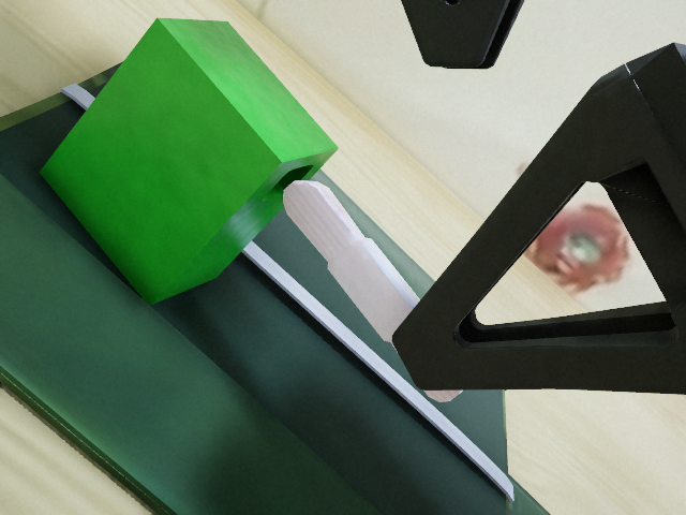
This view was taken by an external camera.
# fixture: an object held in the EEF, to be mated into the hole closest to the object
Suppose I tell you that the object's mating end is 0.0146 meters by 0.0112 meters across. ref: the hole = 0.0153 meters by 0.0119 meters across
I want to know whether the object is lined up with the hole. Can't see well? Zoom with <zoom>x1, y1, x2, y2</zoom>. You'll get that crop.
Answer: <zoom>210, 100, 450, 340</zoom>
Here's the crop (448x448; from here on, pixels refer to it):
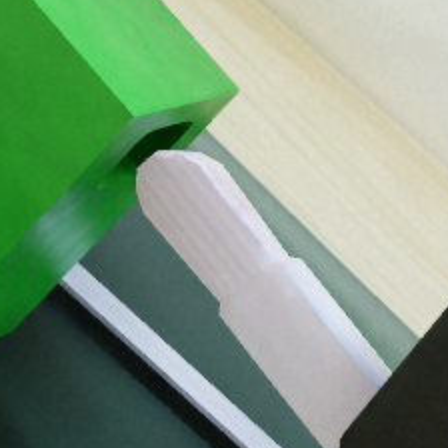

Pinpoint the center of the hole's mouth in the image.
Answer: (145, 154)

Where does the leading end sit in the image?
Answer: (161, 160)

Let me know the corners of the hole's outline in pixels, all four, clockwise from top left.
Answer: (147, 131), (199, 118), (144, 176), (90, 192)

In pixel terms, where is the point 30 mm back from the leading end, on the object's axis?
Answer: (302, 340)

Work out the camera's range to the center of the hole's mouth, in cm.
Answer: 23.5 cm

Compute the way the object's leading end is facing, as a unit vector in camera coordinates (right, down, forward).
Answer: [-0.61, -0.78, 0.12]

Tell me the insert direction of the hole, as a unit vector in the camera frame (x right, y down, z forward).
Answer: [-0.65, -0.75, 0.13]

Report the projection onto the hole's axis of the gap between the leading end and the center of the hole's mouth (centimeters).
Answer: 0.24 cm

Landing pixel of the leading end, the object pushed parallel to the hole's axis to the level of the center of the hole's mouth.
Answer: (149, 146)

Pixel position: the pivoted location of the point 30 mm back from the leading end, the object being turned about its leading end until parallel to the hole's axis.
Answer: (310, 333)

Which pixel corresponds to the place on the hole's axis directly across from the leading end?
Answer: (157, 168)

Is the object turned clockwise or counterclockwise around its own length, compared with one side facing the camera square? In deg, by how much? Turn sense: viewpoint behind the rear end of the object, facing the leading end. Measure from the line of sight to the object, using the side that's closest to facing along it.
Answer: counterclockwise, 13°

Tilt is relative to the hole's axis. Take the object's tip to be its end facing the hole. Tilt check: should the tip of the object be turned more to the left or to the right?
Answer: left

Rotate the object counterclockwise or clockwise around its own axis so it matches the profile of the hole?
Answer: counterclockwise

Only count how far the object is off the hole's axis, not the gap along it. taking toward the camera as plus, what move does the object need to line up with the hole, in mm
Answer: -1.9 mm

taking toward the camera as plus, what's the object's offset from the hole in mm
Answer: +1.9 mm
